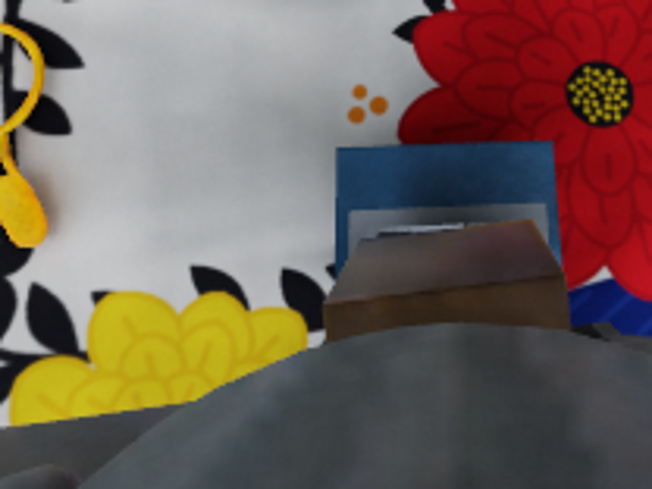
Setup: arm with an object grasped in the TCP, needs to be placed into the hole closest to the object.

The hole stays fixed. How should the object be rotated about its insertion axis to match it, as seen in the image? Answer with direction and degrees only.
clockwise 4 degrees
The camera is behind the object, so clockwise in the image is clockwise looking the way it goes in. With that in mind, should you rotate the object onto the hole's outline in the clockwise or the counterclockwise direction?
Rotate it in the clockwise direction.
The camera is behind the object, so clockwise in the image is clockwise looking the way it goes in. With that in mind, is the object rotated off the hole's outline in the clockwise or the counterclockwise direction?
It's rotated off in the counterclockwise direction.
